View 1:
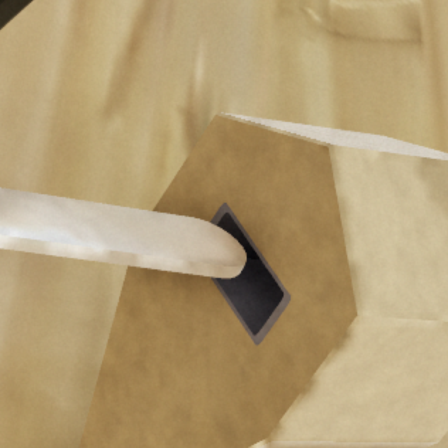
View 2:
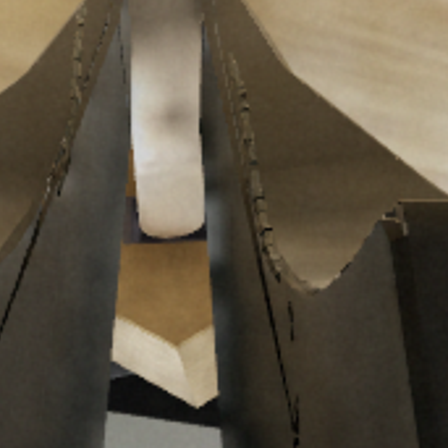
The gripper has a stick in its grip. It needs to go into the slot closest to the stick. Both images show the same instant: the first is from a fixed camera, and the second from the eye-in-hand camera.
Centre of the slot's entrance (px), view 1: (240, 273)
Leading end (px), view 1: (239, 252)
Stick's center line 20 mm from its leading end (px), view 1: (102, 232)
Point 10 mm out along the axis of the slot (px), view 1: (179, 268)
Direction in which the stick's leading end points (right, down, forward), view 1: [0.77, 0.12, 0.62]
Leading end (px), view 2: (171, 232)
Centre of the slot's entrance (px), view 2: (176, 218)
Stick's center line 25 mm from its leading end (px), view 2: (168, 156)
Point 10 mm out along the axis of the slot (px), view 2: (169, 191)
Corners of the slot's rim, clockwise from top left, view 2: (130, 199), (223, 195), (224, 237), (129, 241)
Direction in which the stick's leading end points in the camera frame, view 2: [0.01, 0.60, 0.80]
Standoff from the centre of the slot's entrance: 3.0 mm
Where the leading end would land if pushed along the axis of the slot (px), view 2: (174, 239)
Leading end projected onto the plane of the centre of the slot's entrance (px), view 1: (257, 253)
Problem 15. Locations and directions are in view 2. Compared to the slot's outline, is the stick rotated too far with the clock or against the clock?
against
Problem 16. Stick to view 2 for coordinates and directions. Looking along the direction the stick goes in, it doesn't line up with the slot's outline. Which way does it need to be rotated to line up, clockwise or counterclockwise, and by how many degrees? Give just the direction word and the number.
clockwise 5
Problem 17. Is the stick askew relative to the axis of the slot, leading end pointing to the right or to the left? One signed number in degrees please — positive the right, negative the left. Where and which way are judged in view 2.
-6
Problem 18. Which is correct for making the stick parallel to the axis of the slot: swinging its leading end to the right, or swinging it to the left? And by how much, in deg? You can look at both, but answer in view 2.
6° right
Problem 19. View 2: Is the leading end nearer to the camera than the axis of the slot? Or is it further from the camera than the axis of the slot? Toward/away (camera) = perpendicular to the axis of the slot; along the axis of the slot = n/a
Nearer
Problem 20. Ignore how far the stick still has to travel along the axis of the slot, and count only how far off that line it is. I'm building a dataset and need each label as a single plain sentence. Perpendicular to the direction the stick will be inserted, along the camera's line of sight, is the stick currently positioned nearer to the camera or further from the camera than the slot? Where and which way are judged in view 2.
It is positioned nearer to the camera.
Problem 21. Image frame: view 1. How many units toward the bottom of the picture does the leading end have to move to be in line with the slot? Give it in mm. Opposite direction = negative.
2.5
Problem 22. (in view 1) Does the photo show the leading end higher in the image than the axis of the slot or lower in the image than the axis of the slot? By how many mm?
2.5 mm higher
